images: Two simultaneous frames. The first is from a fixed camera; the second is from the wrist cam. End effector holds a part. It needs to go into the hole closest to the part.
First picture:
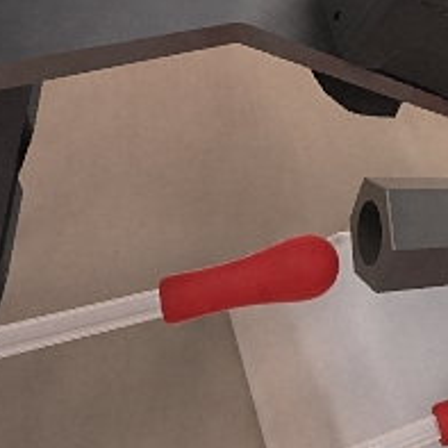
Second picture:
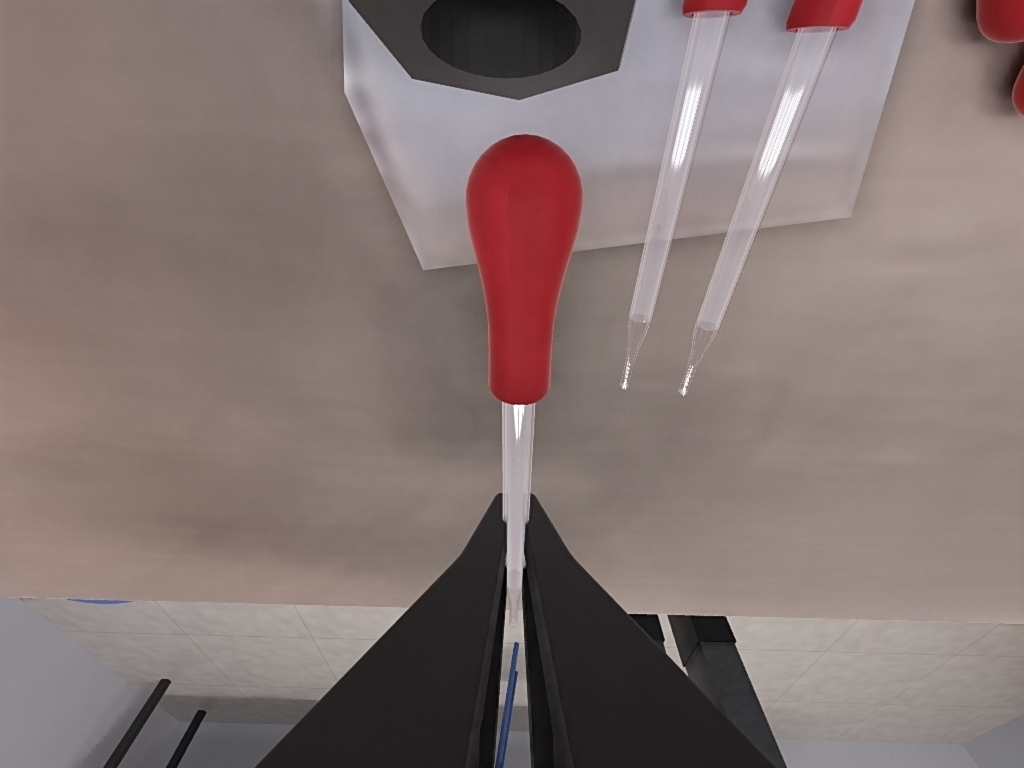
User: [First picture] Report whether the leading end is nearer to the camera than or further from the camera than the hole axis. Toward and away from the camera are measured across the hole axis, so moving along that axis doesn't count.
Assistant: further
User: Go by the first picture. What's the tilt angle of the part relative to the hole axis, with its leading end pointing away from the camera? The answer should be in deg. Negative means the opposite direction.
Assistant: -14
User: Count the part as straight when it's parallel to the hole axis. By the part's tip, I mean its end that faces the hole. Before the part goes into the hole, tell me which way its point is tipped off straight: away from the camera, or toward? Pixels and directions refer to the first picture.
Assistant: Toward
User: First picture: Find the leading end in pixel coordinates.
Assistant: (338, 258)
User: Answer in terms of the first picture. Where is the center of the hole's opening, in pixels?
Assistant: (369, 232)
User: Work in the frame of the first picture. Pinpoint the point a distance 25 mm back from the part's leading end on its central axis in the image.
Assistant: (227, 286)
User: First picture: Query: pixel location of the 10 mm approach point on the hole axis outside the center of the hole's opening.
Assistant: (329, 234)
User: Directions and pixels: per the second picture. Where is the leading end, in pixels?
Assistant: (525, 134)
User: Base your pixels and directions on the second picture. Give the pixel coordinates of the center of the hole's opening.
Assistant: (501, 40)
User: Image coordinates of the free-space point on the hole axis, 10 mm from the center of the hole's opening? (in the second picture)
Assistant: (499, 151)
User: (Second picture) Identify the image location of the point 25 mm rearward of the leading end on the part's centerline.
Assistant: (520, 322)
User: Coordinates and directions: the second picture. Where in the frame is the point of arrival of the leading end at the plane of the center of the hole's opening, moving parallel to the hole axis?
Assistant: (527, 70)
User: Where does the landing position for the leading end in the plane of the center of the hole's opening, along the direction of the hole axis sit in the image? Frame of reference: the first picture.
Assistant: (364, 257)
